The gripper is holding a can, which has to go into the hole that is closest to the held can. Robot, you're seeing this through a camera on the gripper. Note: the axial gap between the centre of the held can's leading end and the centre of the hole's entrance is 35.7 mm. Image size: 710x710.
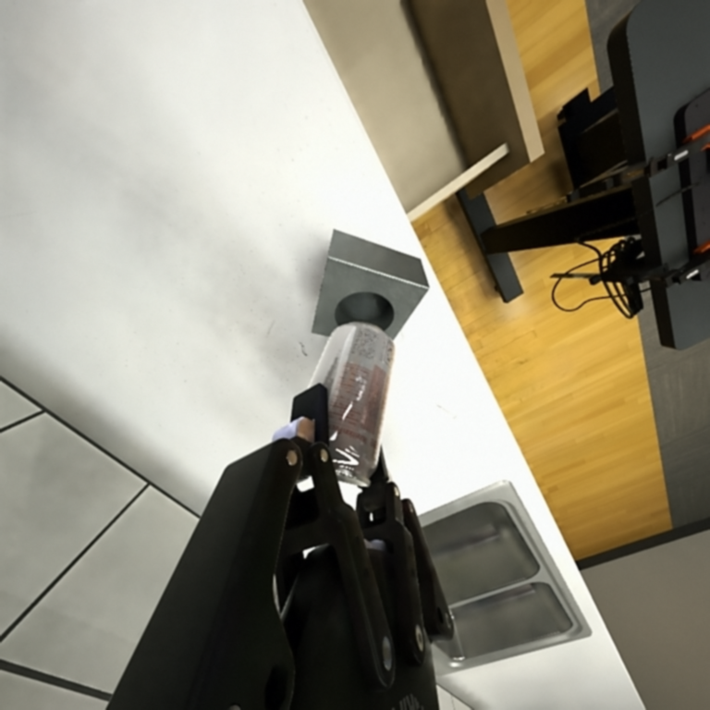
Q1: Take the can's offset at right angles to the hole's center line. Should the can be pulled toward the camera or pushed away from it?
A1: pushed
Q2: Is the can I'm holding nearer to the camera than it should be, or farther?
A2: It's nearer than it should be.
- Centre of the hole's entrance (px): (364, 316)
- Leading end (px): (364, 340)
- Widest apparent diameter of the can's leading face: 55 px
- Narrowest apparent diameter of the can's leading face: 34 px
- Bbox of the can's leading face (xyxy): [338, 320, 391, 357]
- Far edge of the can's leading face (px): (364, 356)
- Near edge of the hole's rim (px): (364, 291)
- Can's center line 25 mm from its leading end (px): (357, 364)
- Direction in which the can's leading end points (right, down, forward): [0.25, -0.79, 0.57]
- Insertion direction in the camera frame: [0.03, -0.79, 0.61]
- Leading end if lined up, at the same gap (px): (364, 344)
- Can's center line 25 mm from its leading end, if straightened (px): (364, 364)
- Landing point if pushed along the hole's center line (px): (364, 313)
